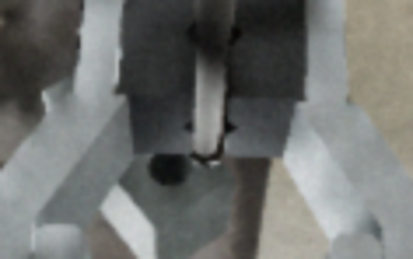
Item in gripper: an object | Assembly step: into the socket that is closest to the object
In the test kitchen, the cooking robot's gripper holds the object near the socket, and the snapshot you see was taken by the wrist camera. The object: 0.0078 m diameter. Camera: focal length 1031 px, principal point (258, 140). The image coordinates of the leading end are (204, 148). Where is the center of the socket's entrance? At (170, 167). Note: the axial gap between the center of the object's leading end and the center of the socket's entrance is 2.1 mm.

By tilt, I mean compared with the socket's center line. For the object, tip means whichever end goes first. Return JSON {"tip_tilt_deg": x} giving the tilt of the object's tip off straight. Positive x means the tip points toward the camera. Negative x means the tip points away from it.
{"tip_tilt_deg": -18}
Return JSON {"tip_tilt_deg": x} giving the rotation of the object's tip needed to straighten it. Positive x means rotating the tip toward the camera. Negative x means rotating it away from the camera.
{"tip_tilt_deg": 18}
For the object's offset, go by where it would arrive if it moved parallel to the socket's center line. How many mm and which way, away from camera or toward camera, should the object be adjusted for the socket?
3.4 mm toward the camera.
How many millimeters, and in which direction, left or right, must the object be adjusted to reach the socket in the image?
6.9 mm, left
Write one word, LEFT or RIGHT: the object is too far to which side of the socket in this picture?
RIGHT
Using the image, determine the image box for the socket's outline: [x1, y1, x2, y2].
[148, 147, 191, 186]
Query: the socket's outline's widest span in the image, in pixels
44 px
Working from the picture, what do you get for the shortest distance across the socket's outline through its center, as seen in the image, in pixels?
38 px
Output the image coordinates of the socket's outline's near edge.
(169, 186)
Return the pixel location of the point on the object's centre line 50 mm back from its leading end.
(209, 83)
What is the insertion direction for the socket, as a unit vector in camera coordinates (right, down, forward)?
[-0.07, 0.49, 0.87]
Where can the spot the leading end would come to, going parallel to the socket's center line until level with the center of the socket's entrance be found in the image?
(204, 153)
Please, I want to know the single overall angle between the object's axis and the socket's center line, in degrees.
18°
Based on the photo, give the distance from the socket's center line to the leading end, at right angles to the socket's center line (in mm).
7.7 mm
